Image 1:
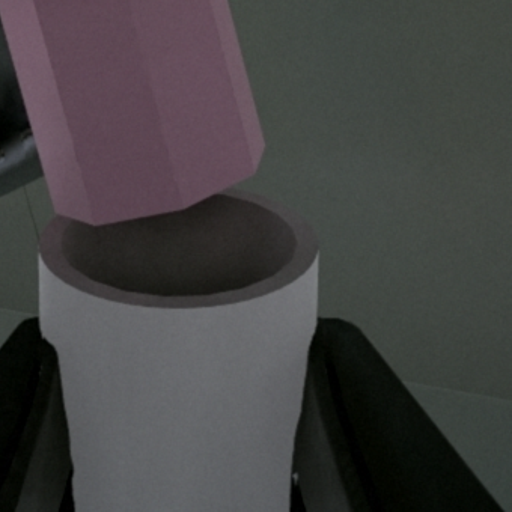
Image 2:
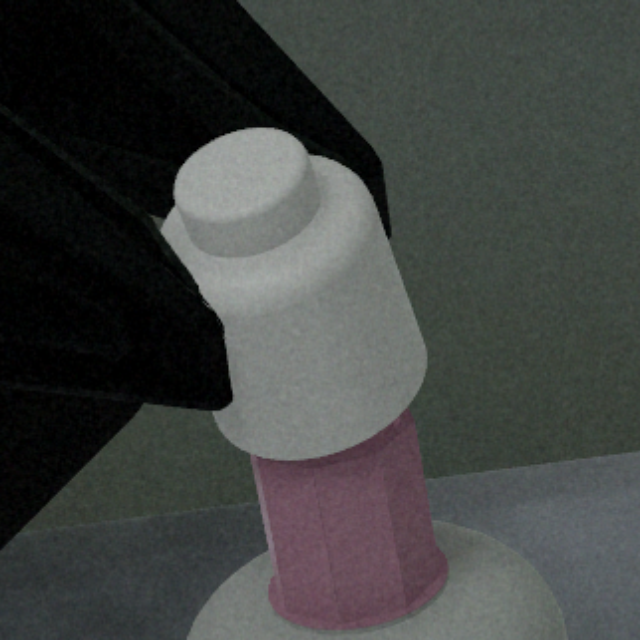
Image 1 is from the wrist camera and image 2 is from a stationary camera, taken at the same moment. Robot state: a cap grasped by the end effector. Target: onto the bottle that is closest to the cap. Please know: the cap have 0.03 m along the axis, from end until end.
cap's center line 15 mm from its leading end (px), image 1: (178, 399)
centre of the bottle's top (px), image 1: (162, 178)
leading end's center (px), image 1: (178, 238)
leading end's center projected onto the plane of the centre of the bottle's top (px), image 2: (327, 423)
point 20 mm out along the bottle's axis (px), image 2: (297, 255)
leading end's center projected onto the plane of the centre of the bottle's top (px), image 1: (162, 179)
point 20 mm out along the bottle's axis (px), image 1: (222, 398)
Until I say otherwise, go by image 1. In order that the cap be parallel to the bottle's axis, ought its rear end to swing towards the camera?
yes
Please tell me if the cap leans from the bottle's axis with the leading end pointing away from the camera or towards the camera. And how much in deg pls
7 deg towards
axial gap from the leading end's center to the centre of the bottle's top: 5 mm
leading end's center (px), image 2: (319, 380)
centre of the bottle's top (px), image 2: (328, 424)
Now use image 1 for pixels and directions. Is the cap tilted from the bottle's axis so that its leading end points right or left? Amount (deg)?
15 deg right
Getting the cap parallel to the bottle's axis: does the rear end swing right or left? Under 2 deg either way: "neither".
right
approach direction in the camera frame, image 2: [0.16, 0.88, 0.44]
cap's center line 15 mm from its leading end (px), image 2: (279, 276)
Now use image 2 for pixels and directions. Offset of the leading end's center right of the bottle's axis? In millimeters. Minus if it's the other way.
0
